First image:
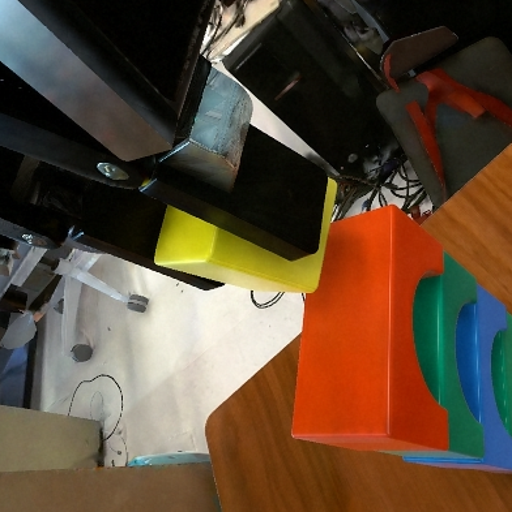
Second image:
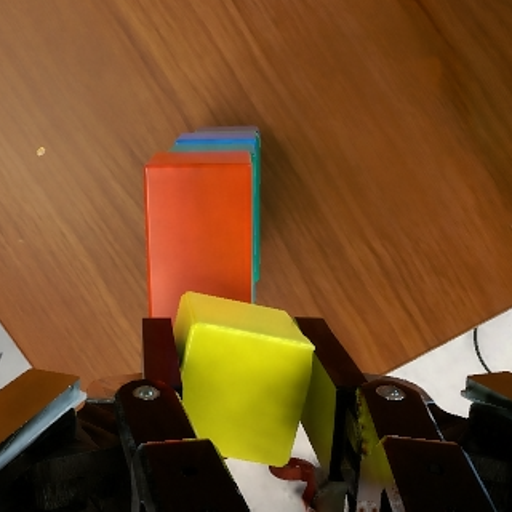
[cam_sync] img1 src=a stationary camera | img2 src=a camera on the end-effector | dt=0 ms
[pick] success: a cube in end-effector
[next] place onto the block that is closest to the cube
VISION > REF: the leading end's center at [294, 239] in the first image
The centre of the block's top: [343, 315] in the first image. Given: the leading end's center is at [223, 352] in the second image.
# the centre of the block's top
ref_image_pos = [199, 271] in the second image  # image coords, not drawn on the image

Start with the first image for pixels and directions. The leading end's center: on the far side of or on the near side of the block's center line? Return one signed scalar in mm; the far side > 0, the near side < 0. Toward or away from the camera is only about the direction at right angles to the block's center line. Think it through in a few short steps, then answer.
The first image: leading end at [294, 239], block at [343, 315]
The second image: leading end at [223, 352], block at [199, 271]
Let g be the gap along the axis, d the offset away from the first image's camera, and s the offset downward in the first image
s ≈ -11.3 mm
In the first image it looks 20.3 mm out along the axis: 0.66 g + 0.75 d + 0.05 s = 20.3
In the second image it looks 10.2 mm across the axis (right is positive): 0.93 d + 0.36 s = 10.2
Solving: g = 14.2 mm, d = 15.3 mm
So: 15.3
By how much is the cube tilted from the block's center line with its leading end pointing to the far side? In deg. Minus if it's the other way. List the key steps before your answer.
If it were straight, the cube would be seen about 50° from end-on
It's seen about 56° from end-on
Its tail end leans 56 - 50 = 6° to the far side, so its leading end points to the near side
So: -6
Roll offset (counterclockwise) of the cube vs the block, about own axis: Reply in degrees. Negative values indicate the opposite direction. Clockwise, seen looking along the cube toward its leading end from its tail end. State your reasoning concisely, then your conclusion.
Across its leading end, its midline runs from [282, 293] to [305, 187]
Matched to the block, that would run from [291, 291] to [296, 190]
So it's rolled about 15° clockwise
So: -15
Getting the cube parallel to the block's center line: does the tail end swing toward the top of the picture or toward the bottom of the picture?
up
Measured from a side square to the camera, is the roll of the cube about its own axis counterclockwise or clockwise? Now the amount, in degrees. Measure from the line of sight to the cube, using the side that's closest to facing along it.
14° counterclockwise
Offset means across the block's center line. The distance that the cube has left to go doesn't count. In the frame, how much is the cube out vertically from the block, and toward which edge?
11.3 mm, toward the top edge
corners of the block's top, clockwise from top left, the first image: [309, 227], [394, 200], [390, 437], [289, 438]
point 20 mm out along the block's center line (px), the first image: [292, 290]
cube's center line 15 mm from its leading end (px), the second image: [232, 373]
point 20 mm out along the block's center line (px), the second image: [194, 294]
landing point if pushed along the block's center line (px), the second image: [224, 332]
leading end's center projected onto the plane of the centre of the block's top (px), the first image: [327, 259]
